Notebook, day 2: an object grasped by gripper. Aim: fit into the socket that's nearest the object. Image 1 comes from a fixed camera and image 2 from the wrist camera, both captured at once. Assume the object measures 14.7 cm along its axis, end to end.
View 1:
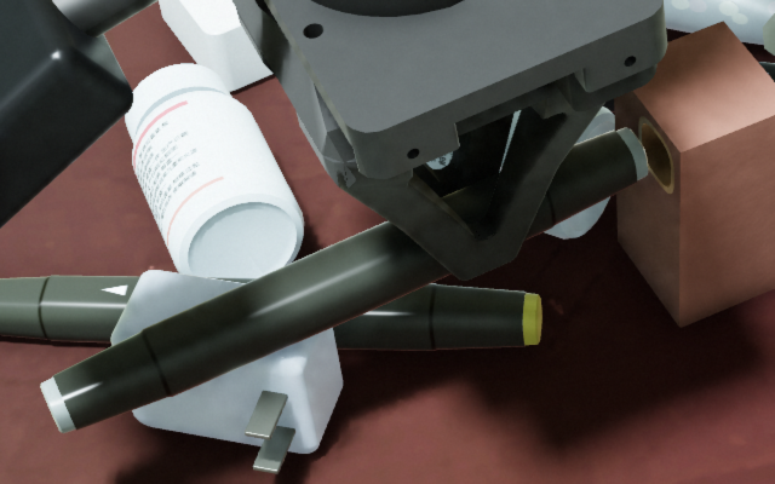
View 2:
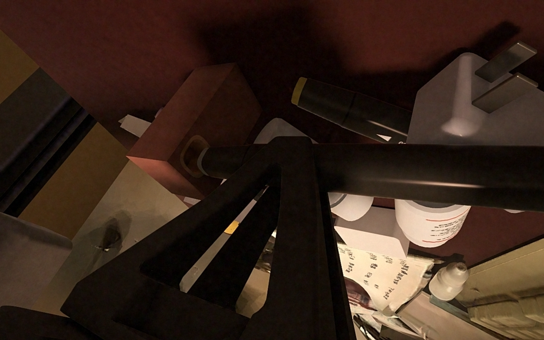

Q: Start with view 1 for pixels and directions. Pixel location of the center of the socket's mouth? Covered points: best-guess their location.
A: (656, 155)
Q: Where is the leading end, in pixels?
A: (638, 150)
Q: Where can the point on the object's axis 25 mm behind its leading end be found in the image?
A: (541, 193)
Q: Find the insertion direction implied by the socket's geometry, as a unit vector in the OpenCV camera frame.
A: [0.91, -0.36, 0.21]
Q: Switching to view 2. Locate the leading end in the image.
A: (206, 161)
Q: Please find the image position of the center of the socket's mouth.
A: (197, 156)
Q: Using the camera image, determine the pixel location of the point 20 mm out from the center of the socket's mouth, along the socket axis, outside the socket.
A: (231, 160)
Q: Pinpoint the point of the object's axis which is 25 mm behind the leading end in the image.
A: (252, 164)
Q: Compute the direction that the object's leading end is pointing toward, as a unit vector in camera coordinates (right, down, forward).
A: [-0.87, -0.06, 0.50]
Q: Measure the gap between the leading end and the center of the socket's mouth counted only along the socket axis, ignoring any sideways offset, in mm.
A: 3
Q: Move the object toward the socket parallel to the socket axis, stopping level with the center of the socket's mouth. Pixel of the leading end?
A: (201, 161)
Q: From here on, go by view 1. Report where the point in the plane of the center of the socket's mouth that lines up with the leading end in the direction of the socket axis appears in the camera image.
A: (649, 146)
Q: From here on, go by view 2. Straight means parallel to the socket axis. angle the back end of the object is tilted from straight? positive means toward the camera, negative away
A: -3.0°
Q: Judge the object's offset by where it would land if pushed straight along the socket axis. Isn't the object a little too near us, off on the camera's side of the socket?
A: No
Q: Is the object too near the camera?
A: No
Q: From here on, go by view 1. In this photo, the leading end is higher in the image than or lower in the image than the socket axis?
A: Higher
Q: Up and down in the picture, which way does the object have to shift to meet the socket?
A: Down
